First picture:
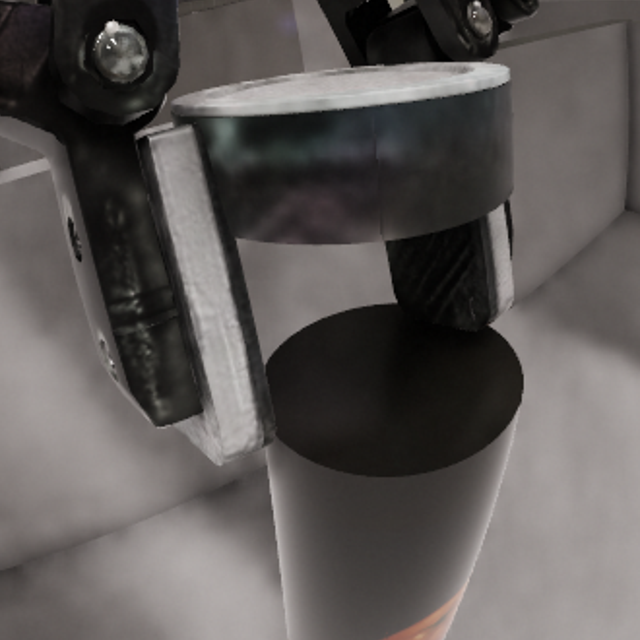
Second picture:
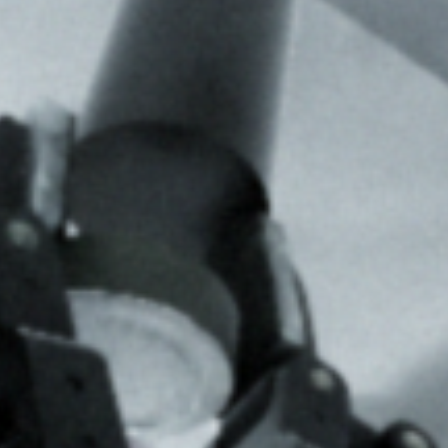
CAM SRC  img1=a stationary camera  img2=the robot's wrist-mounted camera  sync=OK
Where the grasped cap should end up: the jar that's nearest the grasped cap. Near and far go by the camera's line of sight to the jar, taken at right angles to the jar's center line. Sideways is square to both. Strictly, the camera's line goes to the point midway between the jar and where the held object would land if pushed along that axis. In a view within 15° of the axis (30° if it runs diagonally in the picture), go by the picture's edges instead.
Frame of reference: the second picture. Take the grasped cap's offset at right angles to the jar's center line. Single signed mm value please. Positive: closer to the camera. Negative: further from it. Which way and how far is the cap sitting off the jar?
4
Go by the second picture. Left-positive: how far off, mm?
3 mm
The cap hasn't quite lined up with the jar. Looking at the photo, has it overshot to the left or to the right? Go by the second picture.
It has overshot to the left.
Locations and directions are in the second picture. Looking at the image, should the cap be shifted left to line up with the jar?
No
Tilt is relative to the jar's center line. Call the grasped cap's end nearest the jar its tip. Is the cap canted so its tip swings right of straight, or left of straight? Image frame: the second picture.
Left
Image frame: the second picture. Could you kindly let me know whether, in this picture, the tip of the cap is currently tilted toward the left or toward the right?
The tip is tilted toward the left.
